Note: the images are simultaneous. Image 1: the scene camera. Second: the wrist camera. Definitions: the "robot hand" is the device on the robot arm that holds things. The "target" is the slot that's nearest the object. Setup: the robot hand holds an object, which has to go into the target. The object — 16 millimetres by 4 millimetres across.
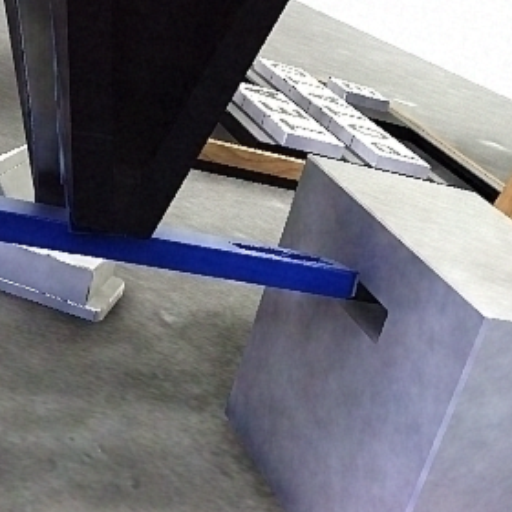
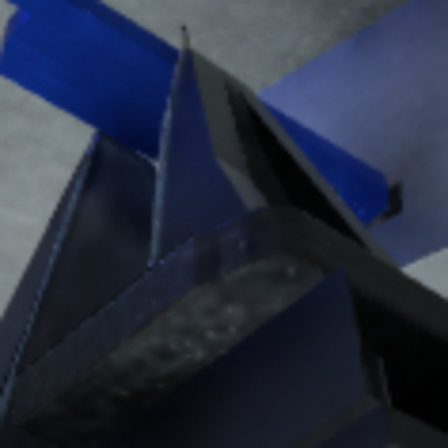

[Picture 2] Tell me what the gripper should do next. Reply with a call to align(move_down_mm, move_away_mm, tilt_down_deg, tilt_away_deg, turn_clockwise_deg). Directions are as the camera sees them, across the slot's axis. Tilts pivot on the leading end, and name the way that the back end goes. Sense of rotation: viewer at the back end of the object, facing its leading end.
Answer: align(0.0, 3.8, 0, 0, 12)
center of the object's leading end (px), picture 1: [342, 278]
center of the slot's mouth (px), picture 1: [359, 303]
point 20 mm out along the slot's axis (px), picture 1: [241, 284]
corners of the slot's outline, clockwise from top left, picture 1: [342, 263], [388, 311], [376, 345], [331, 295]
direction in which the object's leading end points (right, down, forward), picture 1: [0.86, 0.10, 0.50]
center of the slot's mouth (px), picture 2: [360, 216]
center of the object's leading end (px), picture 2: [362, 218]
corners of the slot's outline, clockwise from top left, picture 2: [320, 221], [401, 180], [402, 211], [320, 251]
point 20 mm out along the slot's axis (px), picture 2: [268, 166]
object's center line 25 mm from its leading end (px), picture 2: [244, 152]
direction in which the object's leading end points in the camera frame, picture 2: [0.69, 0.48, 0.54]
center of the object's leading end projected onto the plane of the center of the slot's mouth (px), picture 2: [373, 224]
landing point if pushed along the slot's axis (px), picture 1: [357, 280]
